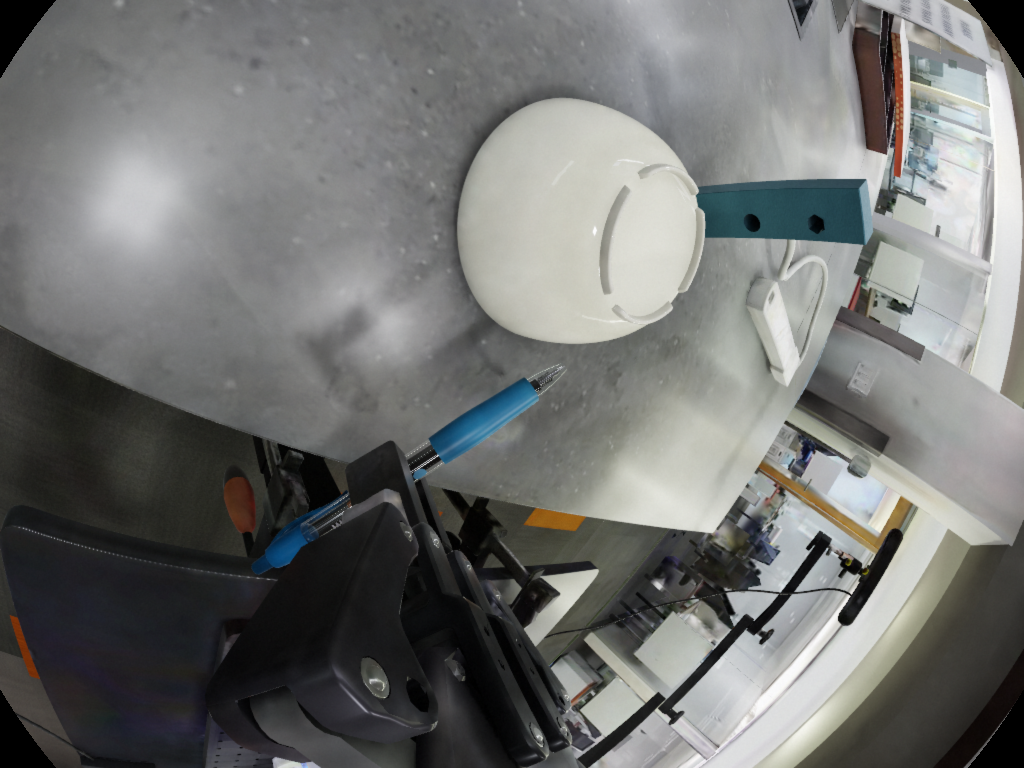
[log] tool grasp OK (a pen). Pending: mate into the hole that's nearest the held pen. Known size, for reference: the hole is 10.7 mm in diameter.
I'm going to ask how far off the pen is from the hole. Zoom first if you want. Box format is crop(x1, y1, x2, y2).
crop(470, 120, 880, 530)
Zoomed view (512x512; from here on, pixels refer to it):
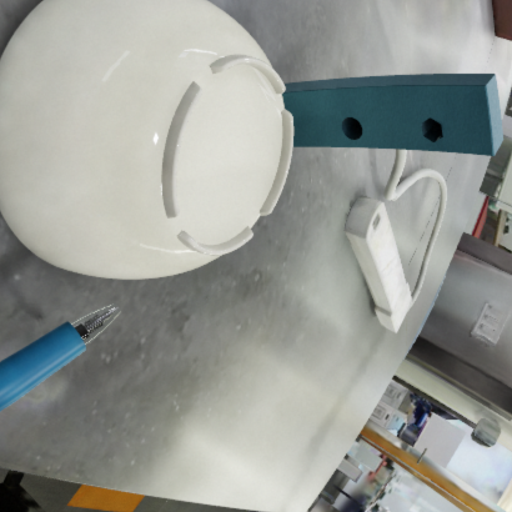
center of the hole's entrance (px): (352, 128)
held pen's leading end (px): (117, 308)
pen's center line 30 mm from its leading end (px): (31, 365)
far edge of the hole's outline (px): (344, 134)
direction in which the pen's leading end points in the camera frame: [0.83, -0.54, 0.15]
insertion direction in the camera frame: [0.78, -0.54, 0.30]
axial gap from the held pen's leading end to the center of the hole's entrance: 146.9 mm
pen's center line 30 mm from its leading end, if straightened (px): (35, 366)
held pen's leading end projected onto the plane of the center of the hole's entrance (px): (350, 138)

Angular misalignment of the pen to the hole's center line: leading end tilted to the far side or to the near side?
near side

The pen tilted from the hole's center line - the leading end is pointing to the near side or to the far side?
near side

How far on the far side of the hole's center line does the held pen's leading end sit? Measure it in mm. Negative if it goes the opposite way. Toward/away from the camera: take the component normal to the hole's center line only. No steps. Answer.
4.0

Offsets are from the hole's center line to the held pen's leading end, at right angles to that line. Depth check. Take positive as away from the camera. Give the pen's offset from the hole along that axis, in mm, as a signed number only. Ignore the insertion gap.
+4.0
